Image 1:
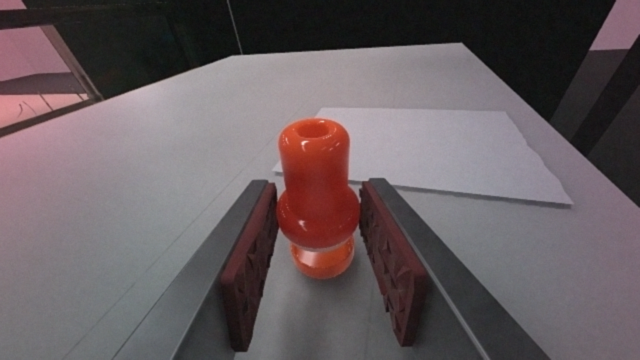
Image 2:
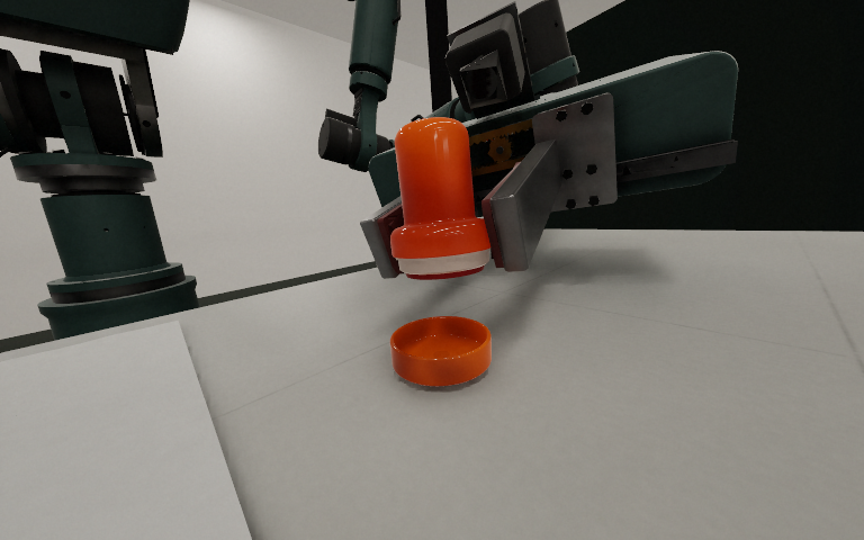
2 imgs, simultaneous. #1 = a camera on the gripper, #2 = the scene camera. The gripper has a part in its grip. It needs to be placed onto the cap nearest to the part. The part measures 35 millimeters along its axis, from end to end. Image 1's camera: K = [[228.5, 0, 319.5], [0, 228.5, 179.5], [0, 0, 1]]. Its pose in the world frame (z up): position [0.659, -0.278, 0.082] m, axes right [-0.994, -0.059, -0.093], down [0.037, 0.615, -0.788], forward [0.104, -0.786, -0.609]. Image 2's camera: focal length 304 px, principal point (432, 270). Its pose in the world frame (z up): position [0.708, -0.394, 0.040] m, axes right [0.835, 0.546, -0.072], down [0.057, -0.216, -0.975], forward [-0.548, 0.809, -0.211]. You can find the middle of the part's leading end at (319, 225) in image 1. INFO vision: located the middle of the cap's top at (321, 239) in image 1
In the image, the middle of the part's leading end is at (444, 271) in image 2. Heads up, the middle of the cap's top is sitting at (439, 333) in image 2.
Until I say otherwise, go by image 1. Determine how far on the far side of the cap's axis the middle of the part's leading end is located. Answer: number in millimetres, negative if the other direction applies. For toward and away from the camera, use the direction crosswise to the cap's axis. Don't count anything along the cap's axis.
-5.7

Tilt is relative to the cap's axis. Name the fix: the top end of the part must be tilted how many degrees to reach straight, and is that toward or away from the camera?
1.6 degrees away from the camera

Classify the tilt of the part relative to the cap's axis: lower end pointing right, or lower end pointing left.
Left

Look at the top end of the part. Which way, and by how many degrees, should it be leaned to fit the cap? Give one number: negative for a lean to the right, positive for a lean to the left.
+2.9°

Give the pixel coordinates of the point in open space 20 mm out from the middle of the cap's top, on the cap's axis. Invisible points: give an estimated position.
(316, 203)

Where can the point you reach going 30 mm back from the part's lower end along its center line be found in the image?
(314, 148)

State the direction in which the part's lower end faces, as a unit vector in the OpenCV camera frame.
[0.04, 0.78, 0.63]

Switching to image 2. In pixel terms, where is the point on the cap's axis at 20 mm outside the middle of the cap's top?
(434, 255)

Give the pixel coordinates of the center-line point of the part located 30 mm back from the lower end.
(432, 149)

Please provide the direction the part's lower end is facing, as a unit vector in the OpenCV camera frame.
[0.11, 0.98, 0.17]

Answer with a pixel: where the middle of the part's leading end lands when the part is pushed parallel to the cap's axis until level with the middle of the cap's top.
(448, 325)

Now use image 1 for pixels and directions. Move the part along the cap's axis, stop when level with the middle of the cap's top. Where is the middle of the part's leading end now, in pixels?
(323, 252)
